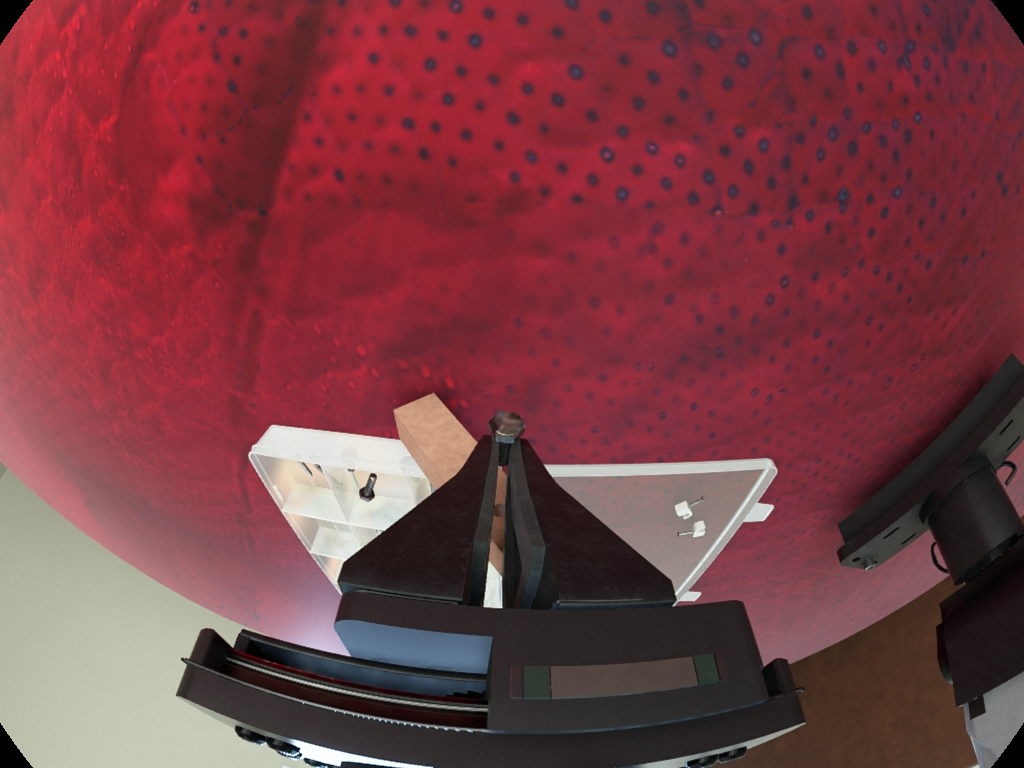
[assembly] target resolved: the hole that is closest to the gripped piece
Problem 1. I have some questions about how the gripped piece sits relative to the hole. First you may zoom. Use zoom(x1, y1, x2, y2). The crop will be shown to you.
zoom(420, 350, 610, 540)
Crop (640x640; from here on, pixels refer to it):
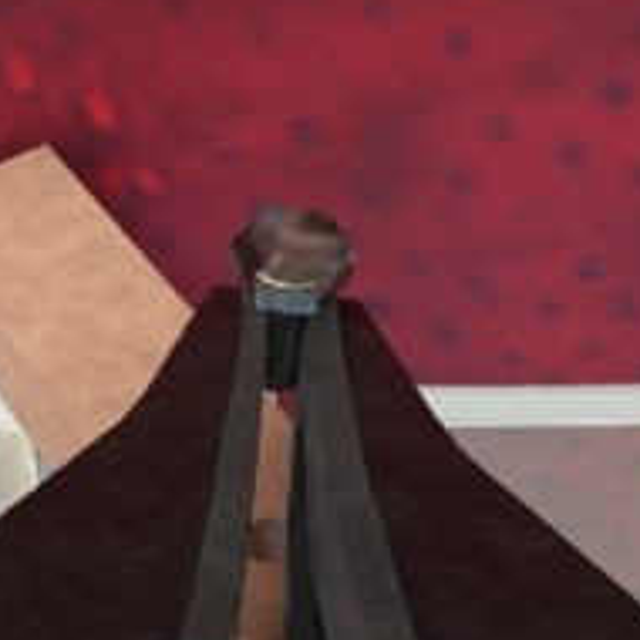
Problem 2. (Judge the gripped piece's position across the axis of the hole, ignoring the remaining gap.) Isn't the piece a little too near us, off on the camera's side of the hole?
No
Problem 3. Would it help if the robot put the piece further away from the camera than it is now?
No
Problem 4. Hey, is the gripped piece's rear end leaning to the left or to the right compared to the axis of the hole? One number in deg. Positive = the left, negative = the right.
-4
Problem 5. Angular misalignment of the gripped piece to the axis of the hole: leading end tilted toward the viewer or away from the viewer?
Away
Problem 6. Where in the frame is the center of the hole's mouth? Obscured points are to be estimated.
[270, 540]
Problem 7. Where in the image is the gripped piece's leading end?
[276, 376]
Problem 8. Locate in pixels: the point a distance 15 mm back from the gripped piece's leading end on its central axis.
[289, 283]
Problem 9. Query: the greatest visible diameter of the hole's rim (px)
55
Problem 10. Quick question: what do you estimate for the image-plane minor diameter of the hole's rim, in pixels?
46
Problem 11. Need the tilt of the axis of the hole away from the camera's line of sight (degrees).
33
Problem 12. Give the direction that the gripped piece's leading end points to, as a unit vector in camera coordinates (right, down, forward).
[-0.09, 0.70, 0.70]
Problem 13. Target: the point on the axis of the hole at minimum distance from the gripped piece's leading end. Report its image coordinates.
[270, 394]
